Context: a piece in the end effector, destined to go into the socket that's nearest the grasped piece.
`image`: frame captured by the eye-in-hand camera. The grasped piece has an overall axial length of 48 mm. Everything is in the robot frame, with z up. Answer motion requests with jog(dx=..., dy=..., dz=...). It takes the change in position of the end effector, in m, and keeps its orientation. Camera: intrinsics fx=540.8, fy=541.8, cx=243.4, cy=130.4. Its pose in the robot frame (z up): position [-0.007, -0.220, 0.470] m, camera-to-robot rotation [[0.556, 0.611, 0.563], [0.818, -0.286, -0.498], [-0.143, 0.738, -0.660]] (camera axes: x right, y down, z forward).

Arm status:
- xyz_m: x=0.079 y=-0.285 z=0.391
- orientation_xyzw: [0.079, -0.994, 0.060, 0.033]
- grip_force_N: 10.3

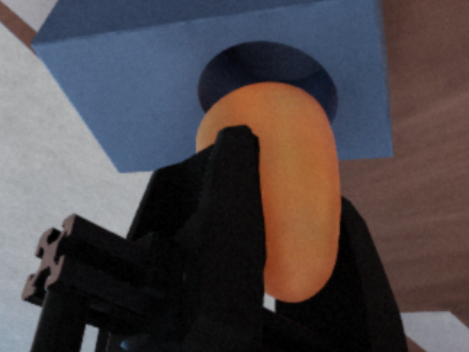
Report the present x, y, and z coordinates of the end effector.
x=0.079 y=-0.285 z=0.391
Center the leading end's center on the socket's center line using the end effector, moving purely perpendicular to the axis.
jog(dx=-0.004, dy=0.003, dz=0.000)
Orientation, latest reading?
[0.079, -0.994, 0.060, 0.033]
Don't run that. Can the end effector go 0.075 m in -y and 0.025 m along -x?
jog(dx=-0.025, dy=-0.075, dz=0.000)
